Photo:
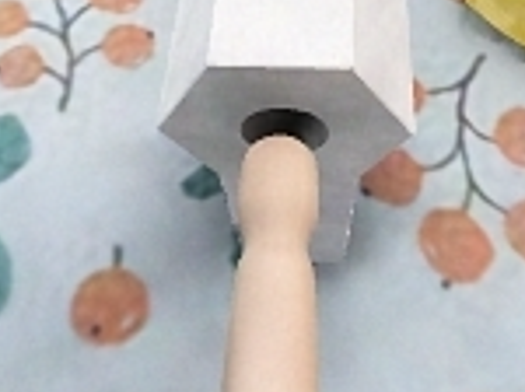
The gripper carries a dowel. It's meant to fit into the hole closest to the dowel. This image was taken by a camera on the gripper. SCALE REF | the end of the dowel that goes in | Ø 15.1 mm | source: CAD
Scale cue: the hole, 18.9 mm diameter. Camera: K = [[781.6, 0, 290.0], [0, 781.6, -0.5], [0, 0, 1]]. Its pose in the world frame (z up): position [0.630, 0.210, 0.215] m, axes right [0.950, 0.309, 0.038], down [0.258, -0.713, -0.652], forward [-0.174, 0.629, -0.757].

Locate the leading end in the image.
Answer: (280, 140)
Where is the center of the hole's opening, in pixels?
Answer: (284, 132)
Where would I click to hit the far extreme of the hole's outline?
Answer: (282, 154)
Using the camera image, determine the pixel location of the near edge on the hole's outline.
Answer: (285, 108)
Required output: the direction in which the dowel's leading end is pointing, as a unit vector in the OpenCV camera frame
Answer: [0.03, -0.74, 0.67]
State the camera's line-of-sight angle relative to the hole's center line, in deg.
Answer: 58.9 deg
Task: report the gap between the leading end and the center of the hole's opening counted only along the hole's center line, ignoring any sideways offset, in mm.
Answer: 7.7 mm
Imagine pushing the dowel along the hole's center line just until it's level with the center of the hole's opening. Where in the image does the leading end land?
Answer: (282, 107)
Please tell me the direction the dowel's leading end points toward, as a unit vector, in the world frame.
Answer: [-0.28, 0.96, -0.02]
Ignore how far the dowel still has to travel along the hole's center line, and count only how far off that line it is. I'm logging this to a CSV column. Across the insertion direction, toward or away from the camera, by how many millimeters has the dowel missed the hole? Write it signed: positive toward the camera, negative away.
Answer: 9.8
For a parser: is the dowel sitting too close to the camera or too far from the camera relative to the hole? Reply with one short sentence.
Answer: It is too close to the camera.
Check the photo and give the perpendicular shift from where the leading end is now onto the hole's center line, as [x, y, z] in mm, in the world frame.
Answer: [0.6, 0.2, -9.8]
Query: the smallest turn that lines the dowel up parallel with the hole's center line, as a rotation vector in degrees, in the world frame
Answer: [1, 0, -1]
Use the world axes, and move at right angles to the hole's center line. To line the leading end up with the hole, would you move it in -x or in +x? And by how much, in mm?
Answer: +x, 0.6 mm
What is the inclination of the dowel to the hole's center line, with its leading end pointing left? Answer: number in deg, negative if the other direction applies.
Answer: 1.0
